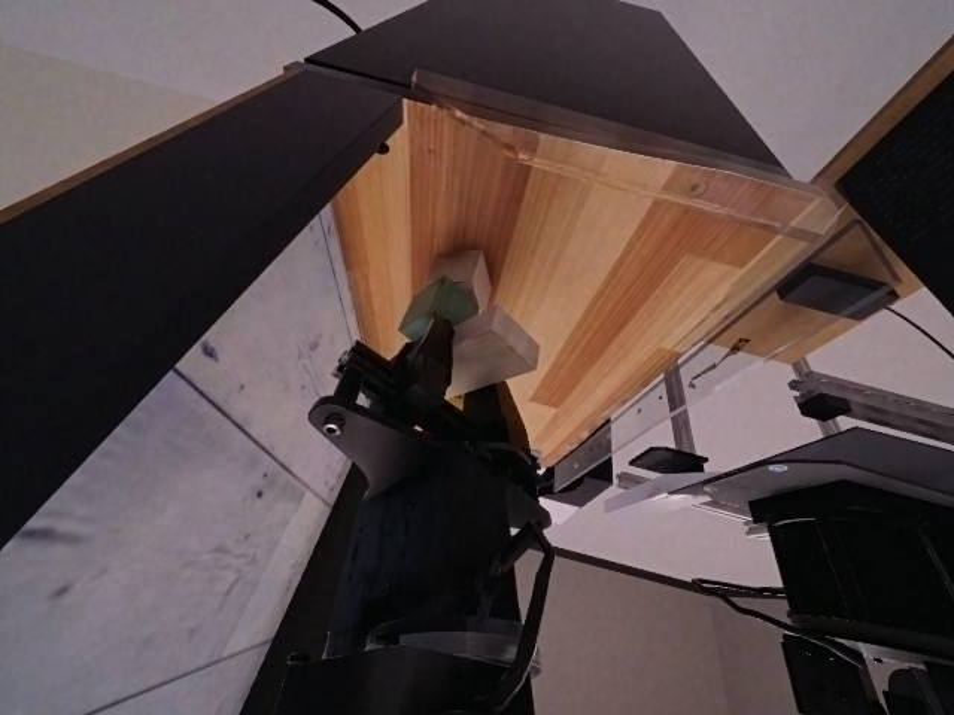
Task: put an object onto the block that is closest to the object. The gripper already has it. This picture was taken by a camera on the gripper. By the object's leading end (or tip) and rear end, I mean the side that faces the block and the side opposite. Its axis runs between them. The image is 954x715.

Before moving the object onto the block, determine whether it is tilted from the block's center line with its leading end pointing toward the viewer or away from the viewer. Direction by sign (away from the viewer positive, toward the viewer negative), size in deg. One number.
0

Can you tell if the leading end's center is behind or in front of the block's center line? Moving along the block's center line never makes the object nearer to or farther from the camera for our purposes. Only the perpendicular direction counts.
In front

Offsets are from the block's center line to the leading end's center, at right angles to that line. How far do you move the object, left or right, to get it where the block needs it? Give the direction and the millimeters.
12.5 mm left

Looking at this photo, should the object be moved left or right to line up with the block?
It should be moved left.
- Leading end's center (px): [451, 356]
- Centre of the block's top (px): [432, 337]
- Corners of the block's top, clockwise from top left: [395, 330], [430, 309], [470, 344], [434, 360]
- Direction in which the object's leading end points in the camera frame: [0.22, -0.78, 0.59]
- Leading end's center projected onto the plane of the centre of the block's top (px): [456, 340]
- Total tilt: 1°
